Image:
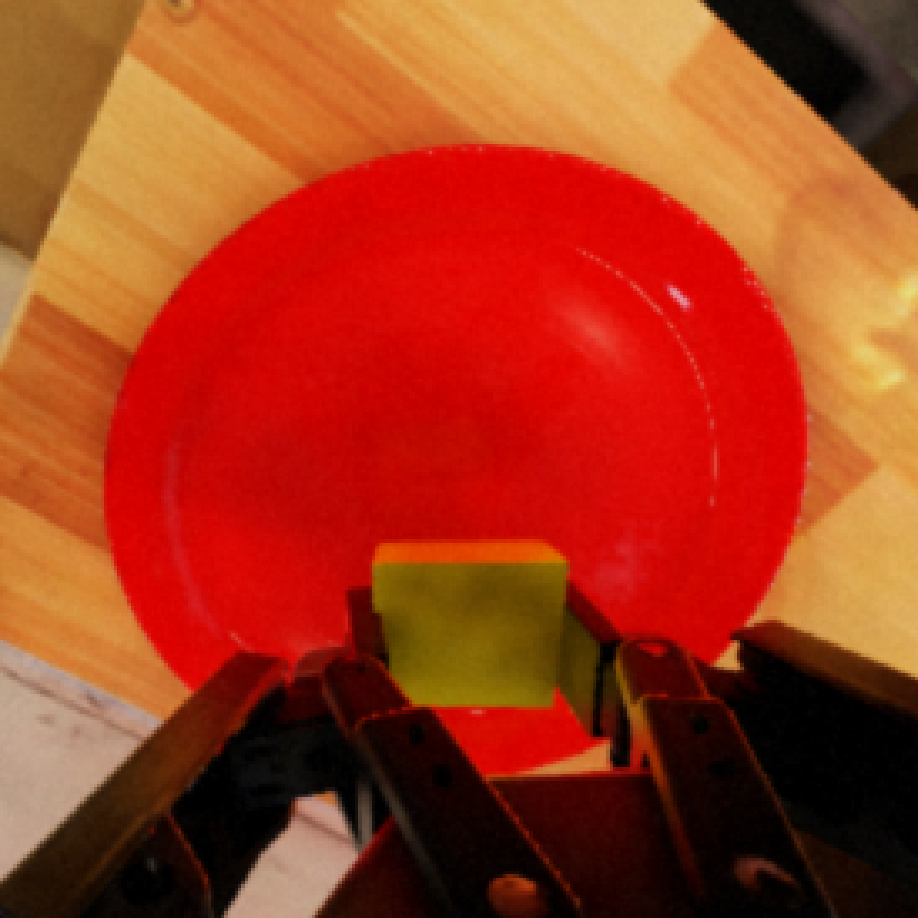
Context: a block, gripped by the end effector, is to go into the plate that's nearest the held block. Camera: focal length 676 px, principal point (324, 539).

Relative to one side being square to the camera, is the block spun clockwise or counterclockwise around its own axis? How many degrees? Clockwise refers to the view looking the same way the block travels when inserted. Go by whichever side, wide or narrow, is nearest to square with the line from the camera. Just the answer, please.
6° clockwise
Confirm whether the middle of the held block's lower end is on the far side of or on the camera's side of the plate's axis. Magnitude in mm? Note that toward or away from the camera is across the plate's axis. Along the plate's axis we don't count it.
14.0 mm to the far side
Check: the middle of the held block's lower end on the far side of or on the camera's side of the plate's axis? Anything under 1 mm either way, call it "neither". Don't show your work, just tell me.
far side
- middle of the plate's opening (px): (444, 538)
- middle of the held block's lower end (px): (459, 606)
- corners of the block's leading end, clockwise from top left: (378, 540), (545, 538), (533, 667), (384, 665)
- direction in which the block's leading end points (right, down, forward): [0.12, -0.47, 0.87]
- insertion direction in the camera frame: [0.03, -0.46, 0.89]
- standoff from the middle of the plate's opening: 12.0 mm
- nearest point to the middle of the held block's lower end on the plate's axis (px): (450, 560)
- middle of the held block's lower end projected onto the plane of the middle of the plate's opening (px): (452, 582)
